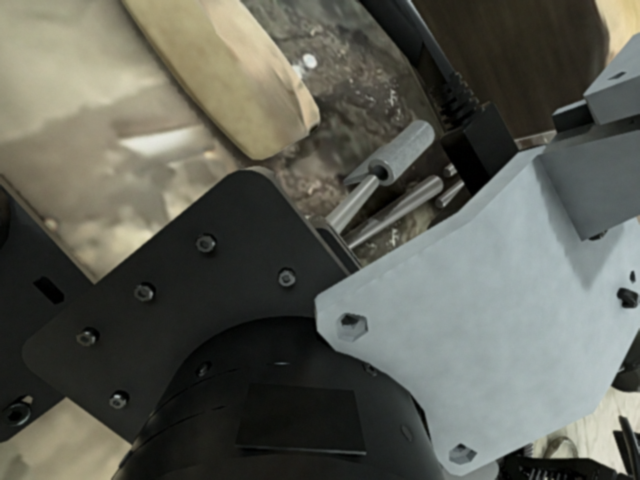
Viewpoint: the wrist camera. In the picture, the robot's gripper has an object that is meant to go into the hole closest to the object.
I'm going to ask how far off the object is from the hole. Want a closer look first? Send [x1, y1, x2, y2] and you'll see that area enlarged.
[320, 140, 420, 240]
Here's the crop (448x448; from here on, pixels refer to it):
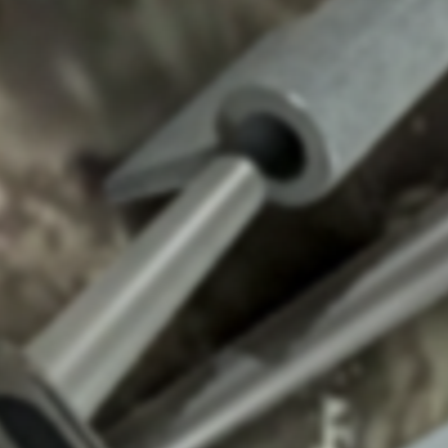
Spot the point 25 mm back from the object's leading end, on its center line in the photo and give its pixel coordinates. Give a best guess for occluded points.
(159, 269)
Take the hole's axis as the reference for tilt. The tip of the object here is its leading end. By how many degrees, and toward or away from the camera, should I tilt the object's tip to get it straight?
7 degrees, toward the camera.
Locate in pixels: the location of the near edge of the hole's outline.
(292, 127)
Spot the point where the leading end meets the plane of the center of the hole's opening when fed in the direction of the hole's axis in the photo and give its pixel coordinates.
(255, 164)
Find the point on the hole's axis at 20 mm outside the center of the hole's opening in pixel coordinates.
(197, 219)
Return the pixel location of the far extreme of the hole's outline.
(252, 166)
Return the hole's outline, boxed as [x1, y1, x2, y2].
[237, 111, 307, 182]
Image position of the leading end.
(239, 180)
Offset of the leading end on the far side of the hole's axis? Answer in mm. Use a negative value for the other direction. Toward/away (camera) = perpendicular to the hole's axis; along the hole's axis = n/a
+6
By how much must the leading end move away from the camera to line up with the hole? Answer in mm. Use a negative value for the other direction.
-6
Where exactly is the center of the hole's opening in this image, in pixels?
(271, 147)
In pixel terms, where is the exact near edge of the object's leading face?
(256, 163)
